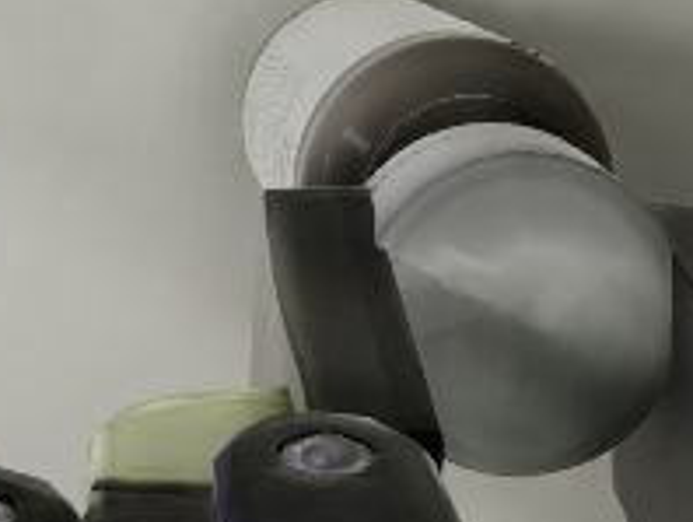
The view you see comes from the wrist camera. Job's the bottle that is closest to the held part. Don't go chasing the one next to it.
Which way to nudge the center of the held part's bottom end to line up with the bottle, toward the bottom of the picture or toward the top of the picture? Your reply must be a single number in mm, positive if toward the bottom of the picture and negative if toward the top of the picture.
-3.3
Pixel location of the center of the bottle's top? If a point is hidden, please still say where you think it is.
(481, 213)
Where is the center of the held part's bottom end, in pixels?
(486, 277)
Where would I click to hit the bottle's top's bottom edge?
(480, 326)
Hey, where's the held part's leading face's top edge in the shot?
(489, 121)
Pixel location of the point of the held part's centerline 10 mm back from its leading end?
(514, 307)
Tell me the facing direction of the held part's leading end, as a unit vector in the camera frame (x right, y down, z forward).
[-0.04, -0.10, 0.99]
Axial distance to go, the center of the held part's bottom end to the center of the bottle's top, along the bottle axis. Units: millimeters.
Can't tell exactly when looking along the axis: probably 0 to 19 mm. A look from the side would help.
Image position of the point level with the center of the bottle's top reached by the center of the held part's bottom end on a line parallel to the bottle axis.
(468, 260)
